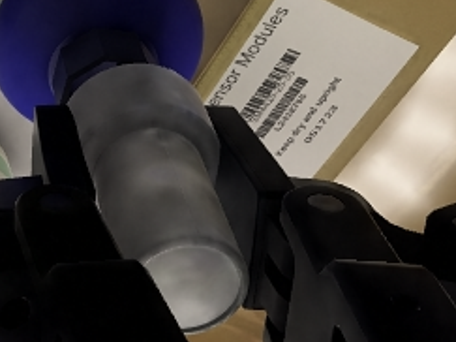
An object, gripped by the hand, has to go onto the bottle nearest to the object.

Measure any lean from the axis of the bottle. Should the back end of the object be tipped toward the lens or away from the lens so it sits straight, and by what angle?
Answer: Away from the lens, 4°
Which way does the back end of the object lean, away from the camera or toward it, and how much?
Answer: Toward the camera, 4 degrees.
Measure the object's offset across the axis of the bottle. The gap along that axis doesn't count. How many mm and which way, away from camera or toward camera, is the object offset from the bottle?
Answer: 2.0 mm toward the camera.
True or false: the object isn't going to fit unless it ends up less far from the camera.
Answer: False
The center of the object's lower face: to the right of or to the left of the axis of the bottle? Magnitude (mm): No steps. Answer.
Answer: Right, 2.2 mm
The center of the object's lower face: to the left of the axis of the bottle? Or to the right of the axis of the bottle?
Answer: Right
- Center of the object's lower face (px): x=132, y=127
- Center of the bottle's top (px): x=112, y=101
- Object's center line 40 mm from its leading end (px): x=178, y=264
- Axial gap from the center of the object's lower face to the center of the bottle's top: 12.7 mm
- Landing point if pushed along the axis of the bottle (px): x=120, y=91
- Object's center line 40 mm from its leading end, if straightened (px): x=181, y=278
